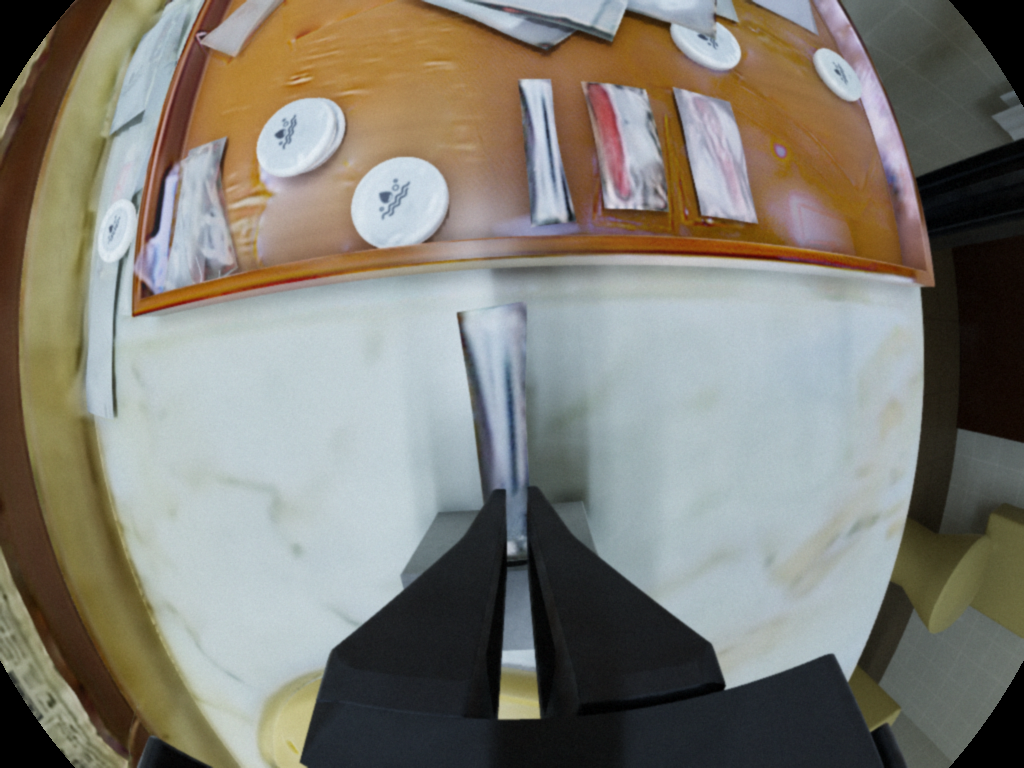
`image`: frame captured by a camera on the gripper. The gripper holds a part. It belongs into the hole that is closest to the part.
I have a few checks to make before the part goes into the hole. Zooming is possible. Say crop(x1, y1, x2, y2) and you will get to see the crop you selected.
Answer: crop(370, 300, 650, 580)
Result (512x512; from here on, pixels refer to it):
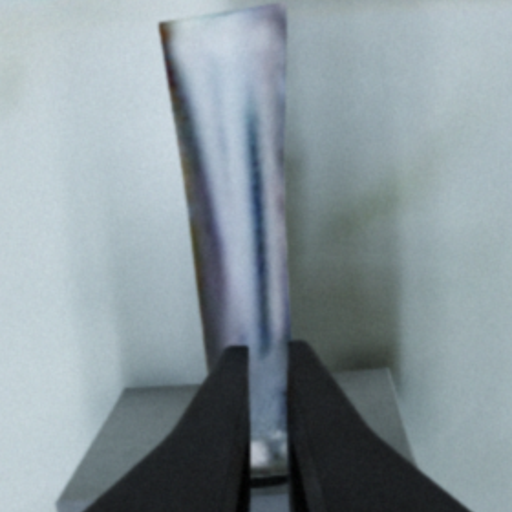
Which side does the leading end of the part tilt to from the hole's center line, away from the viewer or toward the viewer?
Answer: away
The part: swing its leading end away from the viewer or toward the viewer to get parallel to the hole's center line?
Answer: toward
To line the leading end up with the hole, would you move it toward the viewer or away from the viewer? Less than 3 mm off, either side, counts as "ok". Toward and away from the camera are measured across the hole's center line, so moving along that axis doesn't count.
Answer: away
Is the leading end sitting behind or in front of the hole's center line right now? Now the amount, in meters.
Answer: 0.005 m in front
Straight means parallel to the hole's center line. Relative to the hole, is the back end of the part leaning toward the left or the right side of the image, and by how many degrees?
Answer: Toward the right side, 2 degrees
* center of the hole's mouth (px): (263,479)
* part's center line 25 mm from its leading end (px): (251,367)
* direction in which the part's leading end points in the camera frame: [0.06, 0.94, 0.33]
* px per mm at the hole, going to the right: 5.5
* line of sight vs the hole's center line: 60°
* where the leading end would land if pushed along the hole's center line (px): (263,492)
